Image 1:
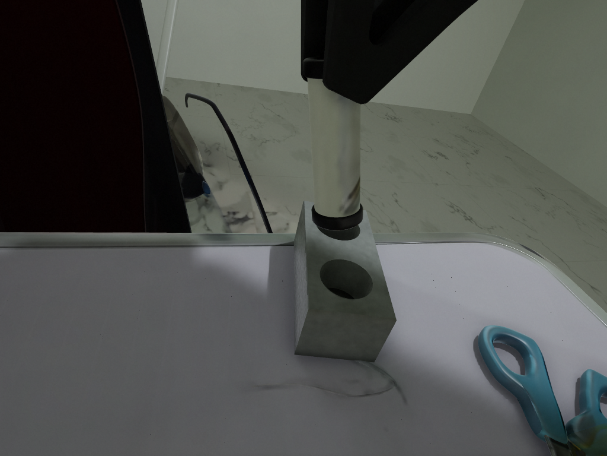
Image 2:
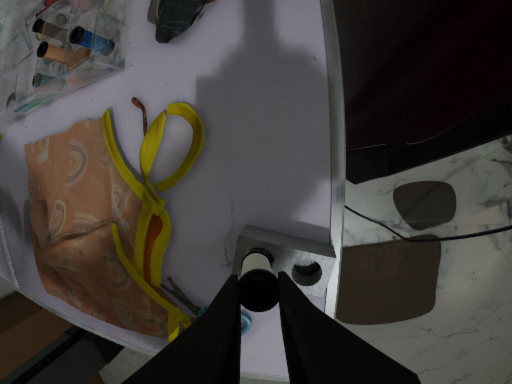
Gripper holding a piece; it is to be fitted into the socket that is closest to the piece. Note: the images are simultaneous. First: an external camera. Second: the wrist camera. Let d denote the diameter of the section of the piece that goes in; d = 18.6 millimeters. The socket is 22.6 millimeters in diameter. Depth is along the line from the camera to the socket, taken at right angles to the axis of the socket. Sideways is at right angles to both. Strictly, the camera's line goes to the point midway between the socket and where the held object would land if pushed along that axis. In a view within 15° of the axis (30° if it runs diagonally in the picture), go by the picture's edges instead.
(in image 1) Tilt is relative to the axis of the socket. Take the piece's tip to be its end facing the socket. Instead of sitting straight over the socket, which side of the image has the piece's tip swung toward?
Right
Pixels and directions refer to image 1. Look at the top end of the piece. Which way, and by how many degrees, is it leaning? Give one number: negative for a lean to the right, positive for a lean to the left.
+16°
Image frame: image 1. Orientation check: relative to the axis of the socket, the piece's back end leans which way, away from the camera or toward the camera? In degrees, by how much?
3° away
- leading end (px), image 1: [337, 218]
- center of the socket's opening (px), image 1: [346, 278]
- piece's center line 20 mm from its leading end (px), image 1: [336, 166]
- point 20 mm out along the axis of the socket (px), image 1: [360, 240]
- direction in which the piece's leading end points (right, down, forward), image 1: [0.06, 0.87, 0.49]
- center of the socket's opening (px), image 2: [259, 261]
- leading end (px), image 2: [256, 264]
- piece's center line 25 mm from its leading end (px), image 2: [255, 274]
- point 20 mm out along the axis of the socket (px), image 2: [253, 273]
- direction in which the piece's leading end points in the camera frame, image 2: [0.01, 0.07, 1.00]
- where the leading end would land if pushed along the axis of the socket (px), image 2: [263, 248]
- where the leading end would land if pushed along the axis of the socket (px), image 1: [320, 272]
